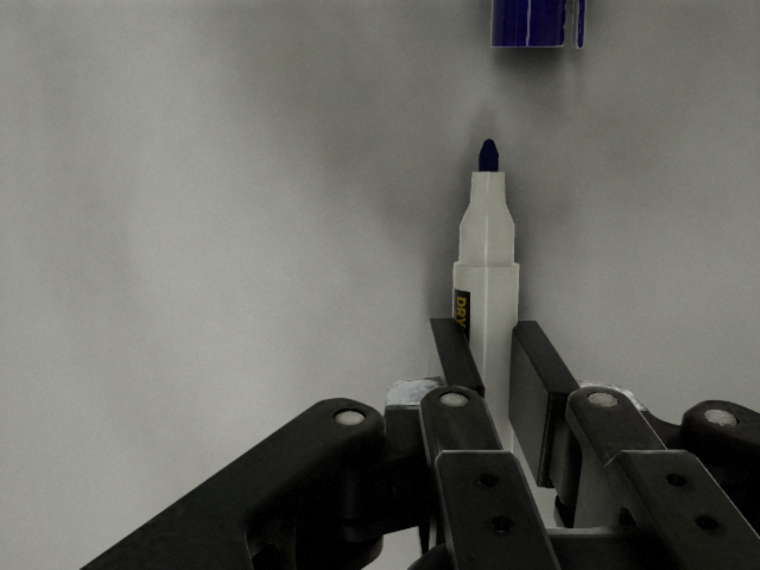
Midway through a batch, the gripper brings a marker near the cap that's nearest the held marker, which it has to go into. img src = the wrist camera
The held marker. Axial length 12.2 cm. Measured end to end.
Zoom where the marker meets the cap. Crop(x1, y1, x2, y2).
crop(340, 0, 610, 270)
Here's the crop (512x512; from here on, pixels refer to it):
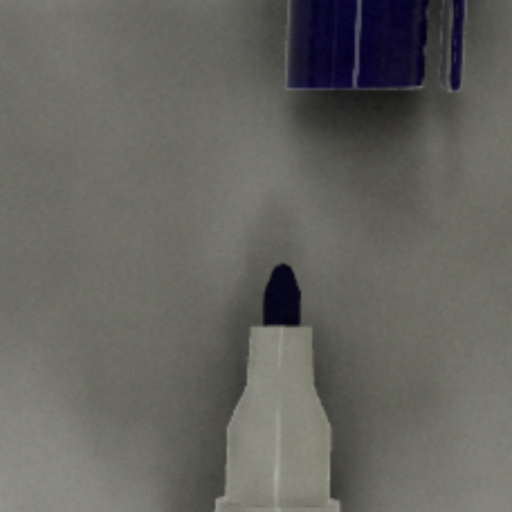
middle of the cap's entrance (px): (353, 89)
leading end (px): (282, 262)
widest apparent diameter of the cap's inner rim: 117 px
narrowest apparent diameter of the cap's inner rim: 1 px
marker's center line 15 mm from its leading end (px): (279, 389)
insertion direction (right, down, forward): [-0.01, -0.95, -0.32]
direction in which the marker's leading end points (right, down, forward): [0.00, -0.99, -0.15]
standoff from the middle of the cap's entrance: 19 mm
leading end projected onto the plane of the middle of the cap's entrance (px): (289, 90)
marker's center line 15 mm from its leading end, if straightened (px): (278, 386)
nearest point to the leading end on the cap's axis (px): (344, 260)

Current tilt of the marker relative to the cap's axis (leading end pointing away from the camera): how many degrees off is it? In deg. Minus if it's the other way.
10

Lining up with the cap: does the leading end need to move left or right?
right

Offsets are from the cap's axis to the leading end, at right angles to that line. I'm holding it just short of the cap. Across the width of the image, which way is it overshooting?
To the left.
